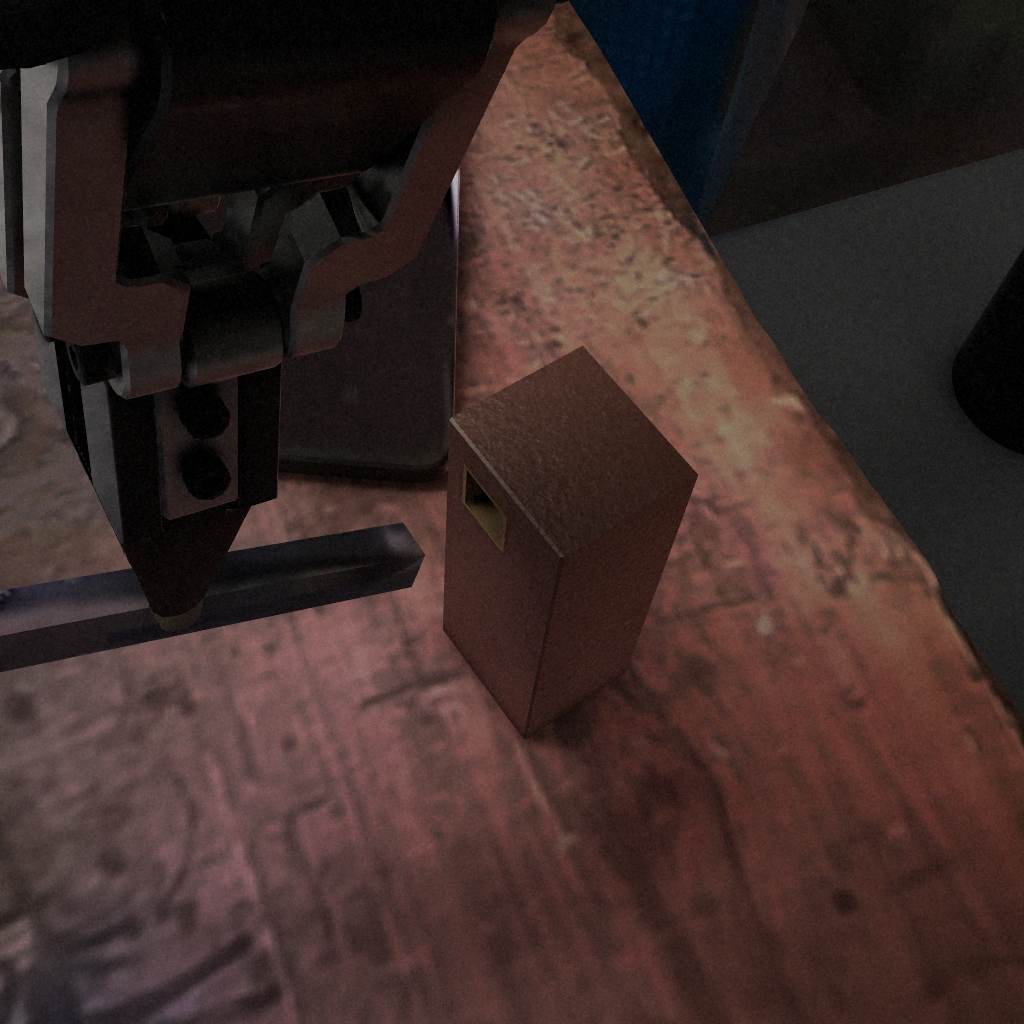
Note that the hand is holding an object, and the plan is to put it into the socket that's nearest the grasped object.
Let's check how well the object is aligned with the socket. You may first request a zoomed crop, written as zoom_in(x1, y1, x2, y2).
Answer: zoom_in(240, 410, 580, 750)
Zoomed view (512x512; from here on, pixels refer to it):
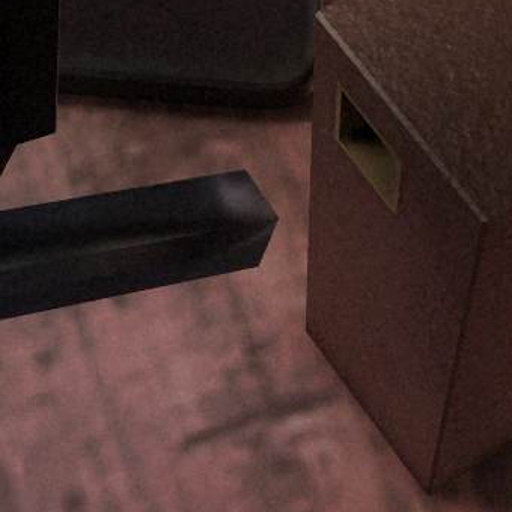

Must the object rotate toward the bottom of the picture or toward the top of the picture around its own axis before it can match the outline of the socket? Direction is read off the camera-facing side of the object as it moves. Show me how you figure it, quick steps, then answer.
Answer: Across its leading end, its midline runs from (236, 193) to (268, 242)
Matched to the socket, that would run from (237, 190) to (267, 245)
So it's rolled about 7° toward the top of the picture
So: down

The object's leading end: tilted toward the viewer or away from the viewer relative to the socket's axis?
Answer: away

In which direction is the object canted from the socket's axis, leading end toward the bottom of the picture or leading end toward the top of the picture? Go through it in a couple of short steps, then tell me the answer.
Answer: Leading end at (252, 217)
20 mm back along its center line: (96, 247)
If it were straight, that would be at (100, 306)
The difference has a component of 52.0 px toward the top of the picture
At about 9.14 px/mm, that's 52.0 / 9.14 = 5.7 mm
Its back end leans asin(5.7 / 20) = 17° that way, so its leading end points toward the bottom of the picture
So: down

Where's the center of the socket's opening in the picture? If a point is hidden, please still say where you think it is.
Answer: (367, 149)

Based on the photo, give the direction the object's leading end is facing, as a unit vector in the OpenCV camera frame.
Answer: [0.79, -0.14, 0.60]

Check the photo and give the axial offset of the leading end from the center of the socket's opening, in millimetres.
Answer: 16.2 mm

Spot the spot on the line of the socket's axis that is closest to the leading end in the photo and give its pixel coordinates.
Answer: (251, 216)
